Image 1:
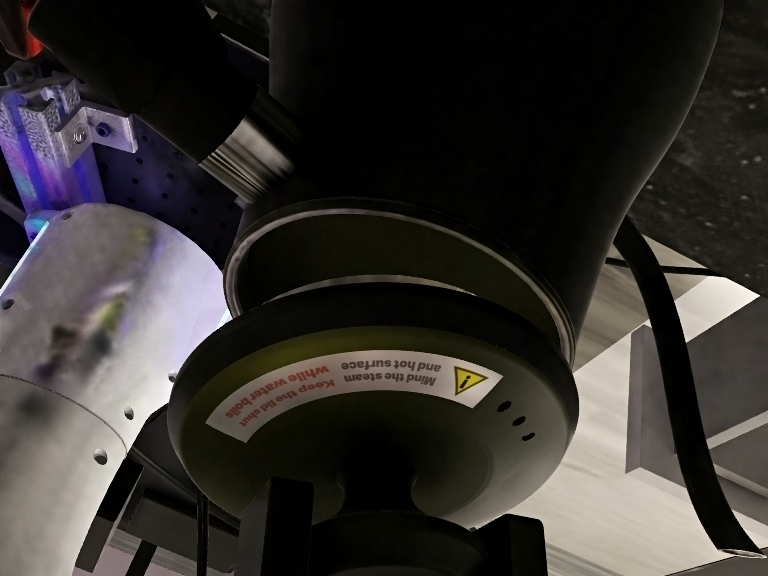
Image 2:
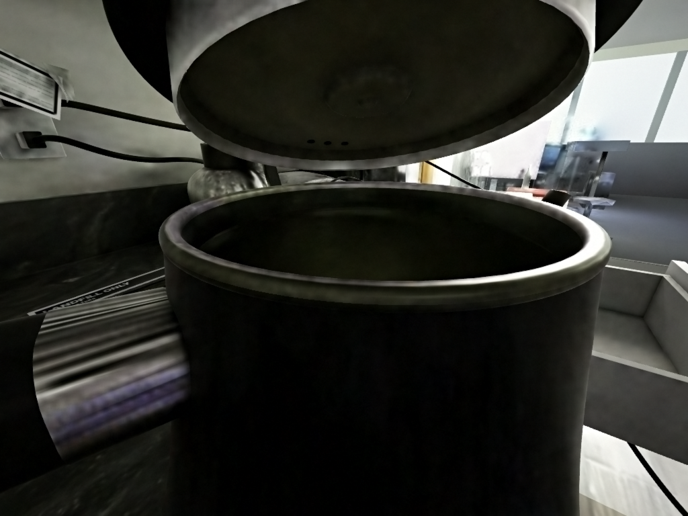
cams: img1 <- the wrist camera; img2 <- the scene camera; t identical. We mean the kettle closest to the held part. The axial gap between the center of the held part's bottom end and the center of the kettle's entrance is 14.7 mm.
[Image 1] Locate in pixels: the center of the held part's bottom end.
[373, 389]
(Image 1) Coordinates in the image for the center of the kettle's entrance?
[390, 337]
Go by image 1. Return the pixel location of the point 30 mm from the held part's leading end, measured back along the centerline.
[378, 519]
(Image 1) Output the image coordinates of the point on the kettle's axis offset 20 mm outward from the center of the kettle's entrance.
[367, 412]
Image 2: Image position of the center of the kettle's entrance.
[370, 203]
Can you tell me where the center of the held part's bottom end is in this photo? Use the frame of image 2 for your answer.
[369, 131]
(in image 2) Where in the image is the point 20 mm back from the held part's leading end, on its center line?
[363, 27]
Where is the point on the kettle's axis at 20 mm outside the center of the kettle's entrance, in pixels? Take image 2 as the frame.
[374, 102]
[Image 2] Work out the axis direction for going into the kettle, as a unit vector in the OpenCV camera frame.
[0.00, 0.93, 0.38]
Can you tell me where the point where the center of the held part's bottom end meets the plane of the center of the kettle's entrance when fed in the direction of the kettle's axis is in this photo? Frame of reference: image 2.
[367, 203]
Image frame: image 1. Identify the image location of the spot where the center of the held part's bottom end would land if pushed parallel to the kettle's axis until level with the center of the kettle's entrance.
[390, 335]
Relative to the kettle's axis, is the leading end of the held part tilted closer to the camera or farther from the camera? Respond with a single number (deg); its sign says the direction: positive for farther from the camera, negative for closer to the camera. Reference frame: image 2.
-17
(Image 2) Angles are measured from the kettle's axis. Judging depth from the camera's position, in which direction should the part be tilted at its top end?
Toward the camera's position
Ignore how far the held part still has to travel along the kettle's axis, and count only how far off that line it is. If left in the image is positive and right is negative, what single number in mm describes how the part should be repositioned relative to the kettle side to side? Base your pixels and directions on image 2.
-0.8 mm
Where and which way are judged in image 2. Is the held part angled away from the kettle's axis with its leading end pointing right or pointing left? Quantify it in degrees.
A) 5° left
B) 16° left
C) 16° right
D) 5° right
D
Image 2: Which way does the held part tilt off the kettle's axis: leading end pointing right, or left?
right
